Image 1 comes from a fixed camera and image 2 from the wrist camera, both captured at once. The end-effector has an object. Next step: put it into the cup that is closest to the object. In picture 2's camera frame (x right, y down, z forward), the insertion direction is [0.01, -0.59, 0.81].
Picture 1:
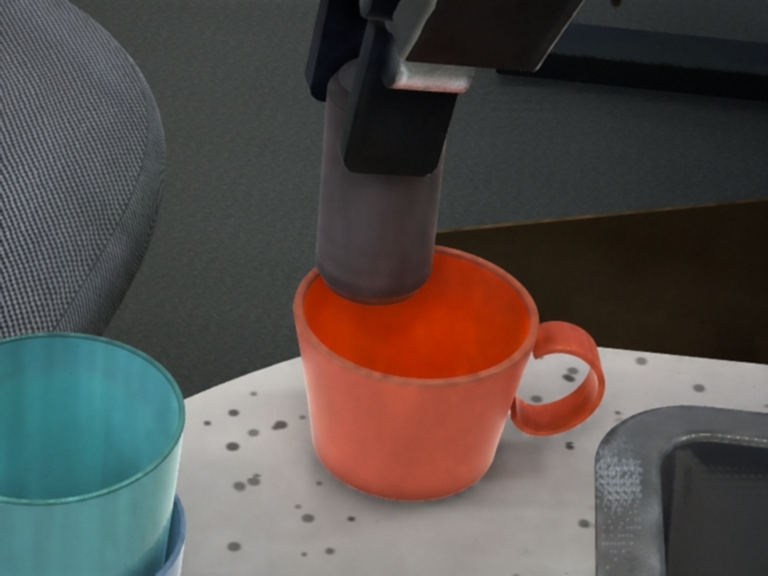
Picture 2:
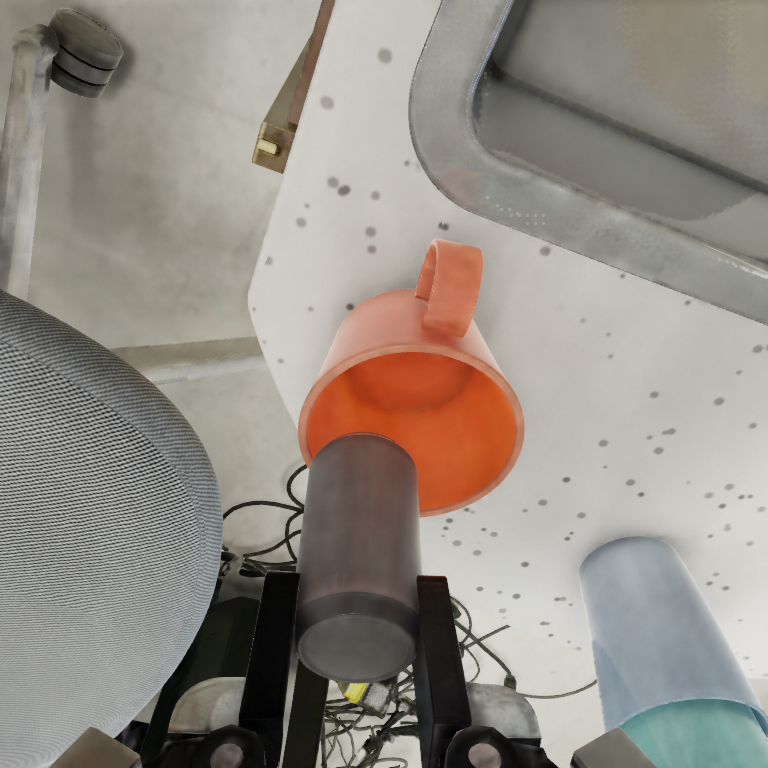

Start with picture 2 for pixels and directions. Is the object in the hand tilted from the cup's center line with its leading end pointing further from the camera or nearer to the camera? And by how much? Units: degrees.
0 deg
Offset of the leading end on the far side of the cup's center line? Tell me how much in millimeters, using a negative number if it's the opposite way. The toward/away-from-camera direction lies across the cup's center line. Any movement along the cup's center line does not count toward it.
7.5
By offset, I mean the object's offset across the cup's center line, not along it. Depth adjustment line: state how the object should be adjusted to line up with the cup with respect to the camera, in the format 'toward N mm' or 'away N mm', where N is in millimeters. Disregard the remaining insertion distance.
toward 7.5 mm
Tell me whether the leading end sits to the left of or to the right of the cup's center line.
Left
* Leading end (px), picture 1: (372, 277)
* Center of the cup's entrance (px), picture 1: (416, 309)
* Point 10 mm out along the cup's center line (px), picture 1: (420, 273)
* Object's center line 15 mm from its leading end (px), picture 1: (377, 224)
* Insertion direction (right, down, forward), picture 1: [-0.07, 0.82, 0.56]
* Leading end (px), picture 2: (363, 466)
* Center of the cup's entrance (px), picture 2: (410, 440)
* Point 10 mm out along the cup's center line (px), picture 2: (411, 466)
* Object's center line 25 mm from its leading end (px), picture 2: (360, 539)
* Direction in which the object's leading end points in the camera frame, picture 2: [0.00, -0.58, 0.81]
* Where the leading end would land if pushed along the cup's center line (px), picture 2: (363, 461)
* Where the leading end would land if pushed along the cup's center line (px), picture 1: (371, 283)
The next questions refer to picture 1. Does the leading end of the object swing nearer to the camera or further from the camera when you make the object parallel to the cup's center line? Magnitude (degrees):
0 deg
